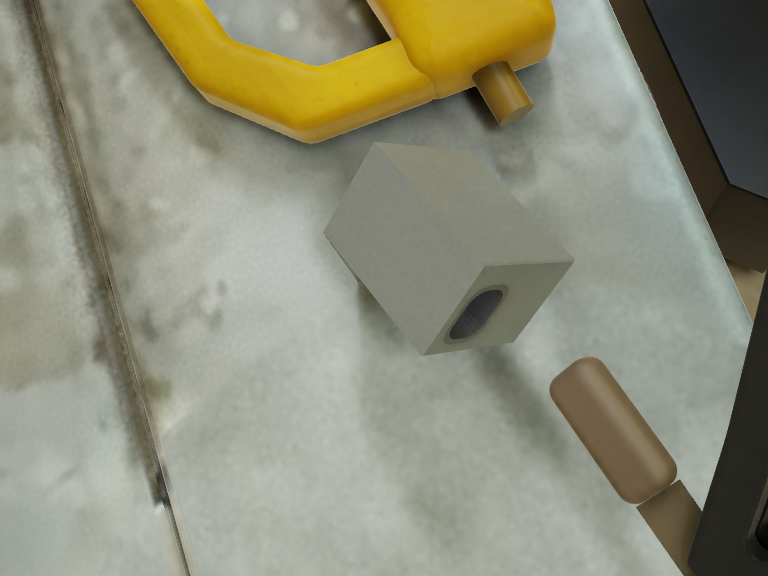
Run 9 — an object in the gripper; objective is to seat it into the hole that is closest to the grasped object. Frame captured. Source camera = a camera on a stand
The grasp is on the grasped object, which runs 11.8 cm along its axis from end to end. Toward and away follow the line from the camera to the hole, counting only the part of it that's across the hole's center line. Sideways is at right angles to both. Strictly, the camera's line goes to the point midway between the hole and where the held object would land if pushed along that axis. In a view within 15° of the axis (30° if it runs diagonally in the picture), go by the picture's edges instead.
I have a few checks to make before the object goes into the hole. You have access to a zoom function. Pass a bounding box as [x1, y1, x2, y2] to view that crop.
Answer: [358, 166, 768, 576]
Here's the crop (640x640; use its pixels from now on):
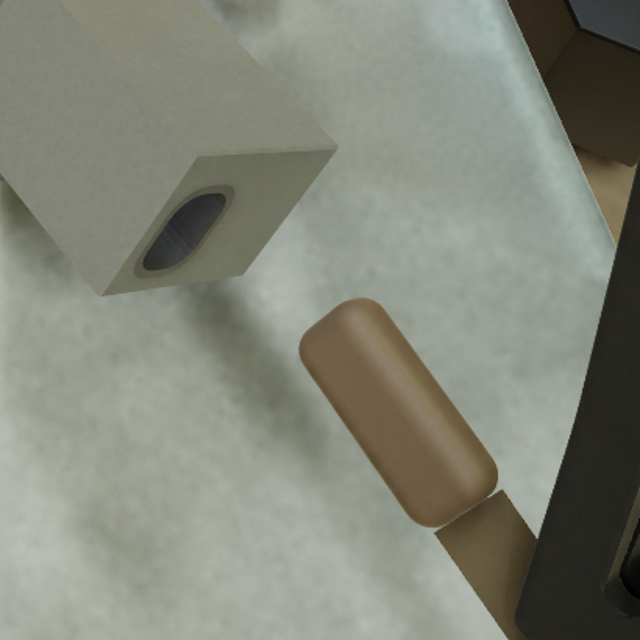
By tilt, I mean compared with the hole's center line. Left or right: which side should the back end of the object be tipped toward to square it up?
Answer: Right
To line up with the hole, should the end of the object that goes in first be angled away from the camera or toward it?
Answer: away
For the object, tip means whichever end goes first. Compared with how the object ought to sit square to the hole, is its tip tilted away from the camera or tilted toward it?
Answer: Toward it
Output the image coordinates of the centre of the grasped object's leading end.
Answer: (327, 314)
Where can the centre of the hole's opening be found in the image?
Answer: (184, 232)
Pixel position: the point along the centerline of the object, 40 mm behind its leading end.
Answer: (497, 555)
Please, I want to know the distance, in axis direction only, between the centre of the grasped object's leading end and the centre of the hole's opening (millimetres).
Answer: 23.2 mm
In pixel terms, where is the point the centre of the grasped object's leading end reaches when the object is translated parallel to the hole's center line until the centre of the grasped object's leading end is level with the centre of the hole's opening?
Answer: (229, 204)
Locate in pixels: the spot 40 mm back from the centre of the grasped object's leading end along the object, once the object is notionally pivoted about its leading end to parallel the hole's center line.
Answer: (523, 533)
